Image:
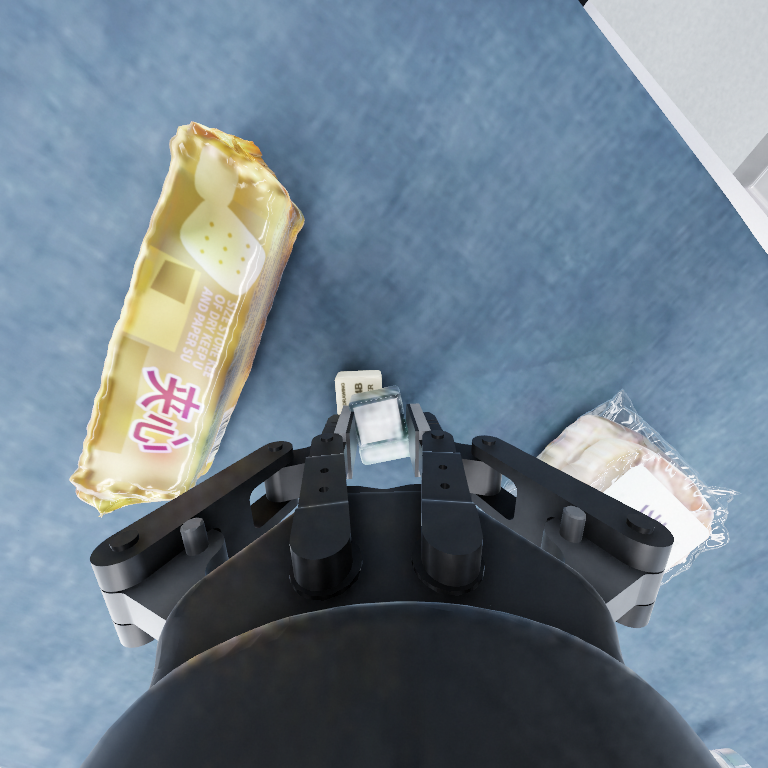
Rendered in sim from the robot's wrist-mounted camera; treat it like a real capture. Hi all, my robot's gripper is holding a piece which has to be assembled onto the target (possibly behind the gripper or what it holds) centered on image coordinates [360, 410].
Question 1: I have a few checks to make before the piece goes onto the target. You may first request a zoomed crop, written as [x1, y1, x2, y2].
[300, 350, 440, 490]
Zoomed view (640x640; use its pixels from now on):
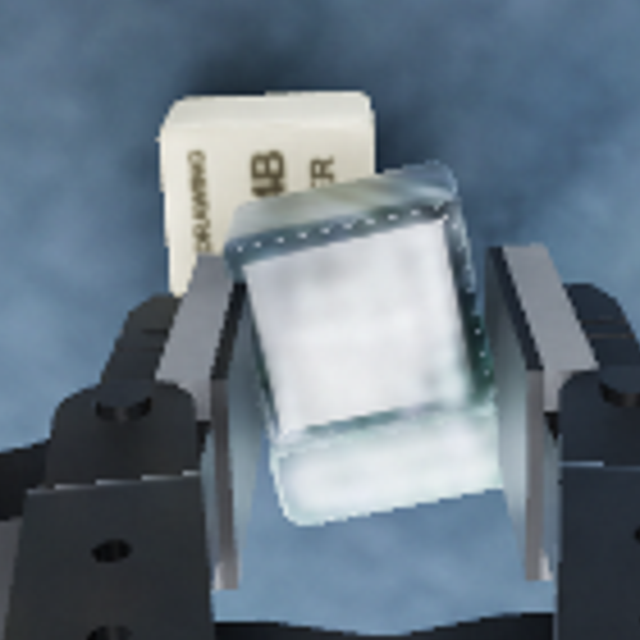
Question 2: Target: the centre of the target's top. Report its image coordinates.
(274, 278)
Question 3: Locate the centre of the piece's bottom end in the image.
(369, 313)
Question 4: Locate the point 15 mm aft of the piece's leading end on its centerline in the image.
(371, 365)
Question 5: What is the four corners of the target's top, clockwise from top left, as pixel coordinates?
(157, 128), (371, 118), (383, 419), (183, 429)
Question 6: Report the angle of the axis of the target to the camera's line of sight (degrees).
21°
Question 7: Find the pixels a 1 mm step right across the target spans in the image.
8.1
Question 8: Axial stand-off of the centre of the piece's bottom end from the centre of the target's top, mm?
2.7 mm
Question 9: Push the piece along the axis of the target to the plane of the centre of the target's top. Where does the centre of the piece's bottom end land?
(369, 305)
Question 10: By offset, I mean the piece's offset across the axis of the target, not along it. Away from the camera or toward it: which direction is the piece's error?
Away from the camera.
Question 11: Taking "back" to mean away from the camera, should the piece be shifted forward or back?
forward
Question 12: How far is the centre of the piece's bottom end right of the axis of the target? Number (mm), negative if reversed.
+11.8
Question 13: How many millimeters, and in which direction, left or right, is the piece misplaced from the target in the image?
11.8 mm, right
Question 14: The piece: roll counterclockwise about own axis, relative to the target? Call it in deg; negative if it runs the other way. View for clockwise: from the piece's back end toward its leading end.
+10
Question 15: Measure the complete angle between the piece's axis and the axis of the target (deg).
1°
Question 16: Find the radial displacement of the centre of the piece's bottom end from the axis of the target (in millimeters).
12.3 mm
